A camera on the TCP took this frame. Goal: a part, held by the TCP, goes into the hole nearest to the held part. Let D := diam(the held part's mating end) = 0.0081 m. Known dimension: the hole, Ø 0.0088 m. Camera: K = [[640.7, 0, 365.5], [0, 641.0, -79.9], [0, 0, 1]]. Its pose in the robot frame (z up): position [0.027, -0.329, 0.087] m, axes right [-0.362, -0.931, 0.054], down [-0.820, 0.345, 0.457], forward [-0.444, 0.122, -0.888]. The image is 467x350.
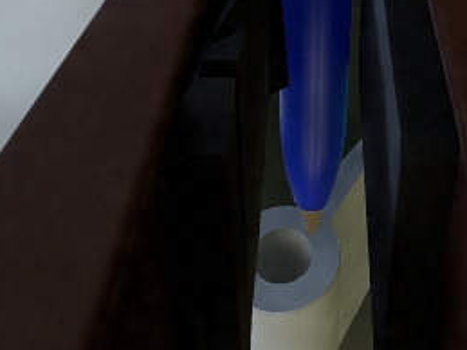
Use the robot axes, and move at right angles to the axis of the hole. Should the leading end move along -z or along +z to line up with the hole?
-z
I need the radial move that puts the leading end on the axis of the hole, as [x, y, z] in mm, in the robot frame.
[1.7, 3.9, -1.6]
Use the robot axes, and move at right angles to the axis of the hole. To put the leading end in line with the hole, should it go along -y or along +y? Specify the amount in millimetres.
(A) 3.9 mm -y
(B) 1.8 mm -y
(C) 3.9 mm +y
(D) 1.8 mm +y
C
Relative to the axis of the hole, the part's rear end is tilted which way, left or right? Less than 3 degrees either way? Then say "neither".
neither
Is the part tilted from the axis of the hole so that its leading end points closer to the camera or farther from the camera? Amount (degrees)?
0 degrees
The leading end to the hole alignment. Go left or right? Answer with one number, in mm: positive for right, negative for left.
-4.1
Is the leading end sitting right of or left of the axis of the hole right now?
Right
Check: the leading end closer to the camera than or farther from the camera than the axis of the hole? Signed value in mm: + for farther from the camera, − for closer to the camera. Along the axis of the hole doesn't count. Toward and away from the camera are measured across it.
-1.8
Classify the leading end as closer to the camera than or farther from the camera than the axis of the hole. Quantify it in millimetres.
1.8 mm closer
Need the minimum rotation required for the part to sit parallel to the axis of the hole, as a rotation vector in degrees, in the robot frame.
[0, 0, 1]
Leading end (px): (311, 236)
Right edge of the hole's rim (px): (313, 252)
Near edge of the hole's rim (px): (282, 284)
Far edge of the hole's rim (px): (282, 228)
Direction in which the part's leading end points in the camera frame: [-0.05, 0.89, 0.46]
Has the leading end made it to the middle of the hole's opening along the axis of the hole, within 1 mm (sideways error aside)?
No
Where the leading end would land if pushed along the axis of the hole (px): (311, 264)
